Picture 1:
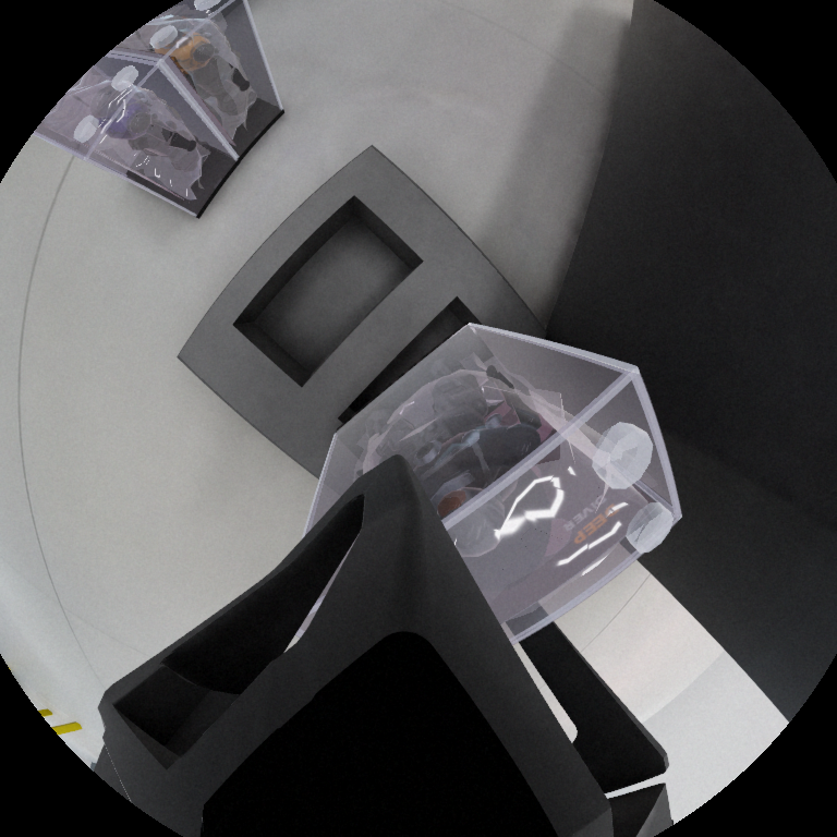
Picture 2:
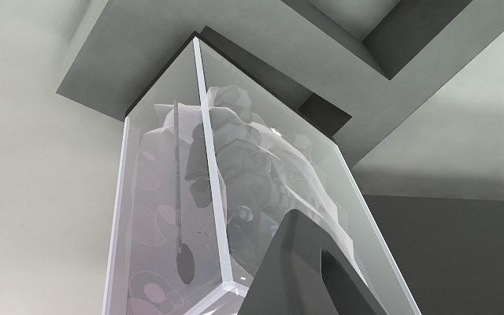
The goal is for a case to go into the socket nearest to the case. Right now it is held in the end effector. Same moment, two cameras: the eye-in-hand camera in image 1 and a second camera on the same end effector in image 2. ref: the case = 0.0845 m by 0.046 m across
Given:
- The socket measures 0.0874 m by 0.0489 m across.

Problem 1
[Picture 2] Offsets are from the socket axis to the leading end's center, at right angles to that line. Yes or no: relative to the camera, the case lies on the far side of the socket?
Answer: No
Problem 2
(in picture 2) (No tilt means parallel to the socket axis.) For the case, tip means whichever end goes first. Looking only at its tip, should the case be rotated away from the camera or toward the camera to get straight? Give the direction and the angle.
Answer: Toward the camera, 4°
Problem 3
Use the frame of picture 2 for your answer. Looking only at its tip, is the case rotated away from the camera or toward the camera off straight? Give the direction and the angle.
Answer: Away from the camera, 4°
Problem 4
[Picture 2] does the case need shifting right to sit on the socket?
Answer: yes
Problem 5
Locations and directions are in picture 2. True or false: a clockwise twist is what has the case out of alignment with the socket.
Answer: True
